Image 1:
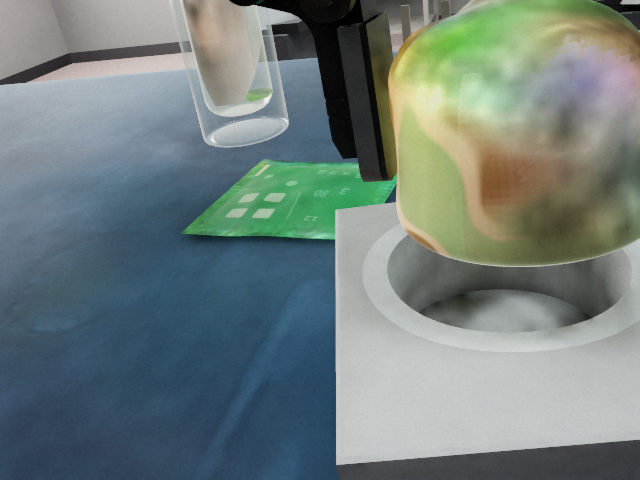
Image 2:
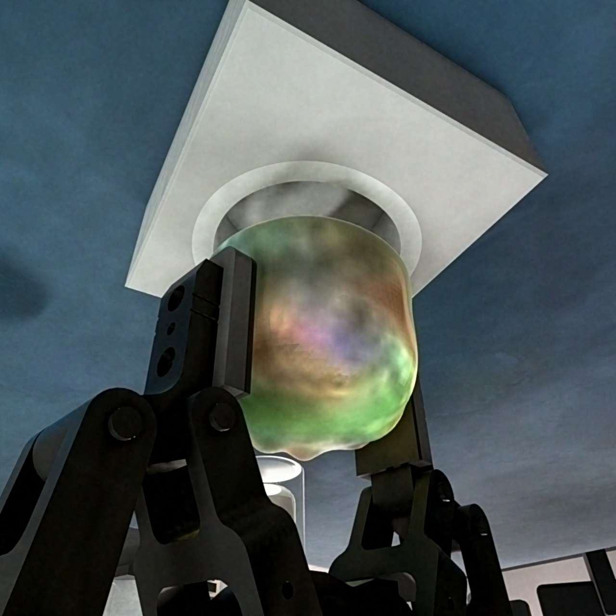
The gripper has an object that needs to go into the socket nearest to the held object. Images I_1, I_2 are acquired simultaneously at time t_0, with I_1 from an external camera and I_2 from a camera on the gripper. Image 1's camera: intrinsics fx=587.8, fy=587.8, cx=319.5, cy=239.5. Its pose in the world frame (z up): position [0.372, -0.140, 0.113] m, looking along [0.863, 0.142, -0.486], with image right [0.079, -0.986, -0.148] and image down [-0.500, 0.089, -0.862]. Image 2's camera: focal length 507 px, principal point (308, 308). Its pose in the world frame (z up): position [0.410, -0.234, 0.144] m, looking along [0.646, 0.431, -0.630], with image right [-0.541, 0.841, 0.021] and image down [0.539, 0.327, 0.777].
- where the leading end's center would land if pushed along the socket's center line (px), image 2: (304, 242)
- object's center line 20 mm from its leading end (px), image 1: (520, 133)
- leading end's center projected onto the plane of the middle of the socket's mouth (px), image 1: (522, 269)

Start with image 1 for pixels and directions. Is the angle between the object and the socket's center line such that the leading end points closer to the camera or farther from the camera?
closer

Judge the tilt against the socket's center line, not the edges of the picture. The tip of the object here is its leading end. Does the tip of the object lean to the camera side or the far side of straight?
It leans to the camera side, by 2.9°.

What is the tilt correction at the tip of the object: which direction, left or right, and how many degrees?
Left, 3.0°

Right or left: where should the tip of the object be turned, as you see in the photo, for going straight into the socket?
left
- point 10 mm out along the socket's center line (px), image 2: (307, 278)
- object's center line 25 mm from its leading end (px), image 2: (306, 353)
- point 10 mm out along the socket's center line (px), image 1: (502, 229)
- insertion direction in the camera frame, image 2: [-0.02, -0.78, 0.63]
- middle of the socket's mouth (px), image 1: (502, 261)

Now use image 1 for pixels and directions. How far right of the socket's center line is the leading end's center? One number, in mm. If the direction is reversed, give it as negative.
5

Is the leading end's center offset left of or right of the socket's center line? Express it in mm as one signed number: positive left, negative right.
-5
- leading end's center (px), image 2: (305, 282)
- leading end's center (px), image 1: (523, 210)

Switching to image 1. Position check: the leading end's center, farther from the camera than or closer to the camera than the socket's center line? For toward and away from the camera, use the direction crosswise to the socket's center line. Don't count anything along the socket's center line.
closer
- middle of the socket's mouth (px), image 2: (307, 256)
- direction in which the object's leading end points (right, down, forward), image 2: [-0.02, -0.82, 0.57]
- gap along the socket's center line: 18 mm

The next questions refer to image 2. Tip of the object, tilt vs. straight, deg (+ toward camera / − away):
4.2°

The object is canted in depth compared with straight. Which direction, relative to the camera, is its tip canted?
Toward the camera
